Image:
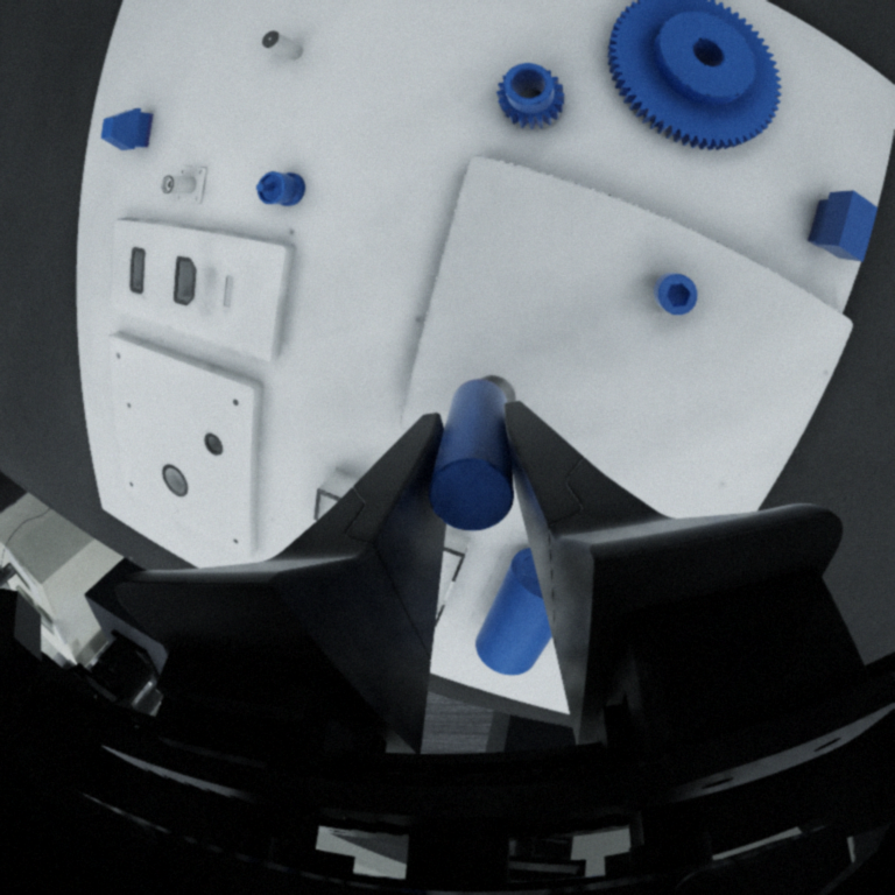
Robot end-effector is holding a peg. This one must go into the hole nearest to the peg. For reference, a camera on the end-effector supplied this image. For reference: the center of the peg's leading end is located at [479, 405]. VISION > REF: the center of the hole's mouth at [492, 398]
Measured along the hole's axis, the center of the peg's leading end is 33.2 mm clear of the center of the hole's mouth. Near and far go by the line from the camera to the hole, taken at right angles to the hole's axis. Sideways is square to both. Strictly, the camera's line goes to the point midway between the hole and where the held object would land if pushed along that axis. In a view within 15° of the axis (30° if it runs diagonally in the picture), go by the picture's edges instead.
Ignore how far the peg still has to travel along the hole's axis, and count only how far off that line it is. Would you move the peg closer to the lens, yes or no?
No
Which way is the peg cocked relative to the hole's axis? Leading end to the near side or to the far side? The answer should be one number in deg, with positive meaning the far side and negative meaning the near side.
4
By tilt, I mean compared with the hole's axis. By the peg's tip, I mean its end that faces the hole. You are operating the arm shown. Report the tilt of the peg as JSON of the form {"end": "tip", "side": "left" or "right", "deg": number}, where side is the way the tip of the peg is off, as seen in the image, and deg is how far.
{"end": "tip", "side": "left", "deg": 8}
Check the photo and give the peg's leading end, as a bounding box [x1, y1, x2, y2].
[451, 378, 507, 430]
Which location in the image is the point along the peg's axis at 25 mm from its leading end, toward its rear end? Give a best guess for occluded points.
[477, 441]
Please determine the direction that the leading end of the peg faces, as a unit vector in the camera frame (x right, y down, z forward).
[0.08, -0.43, 0.90]
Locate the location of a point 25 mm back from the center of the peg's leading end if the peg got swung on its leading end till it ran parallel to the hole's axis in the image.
[461, 441]
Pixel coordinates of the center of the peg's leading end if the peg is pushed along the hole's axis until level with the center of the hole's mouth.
[494, 372]
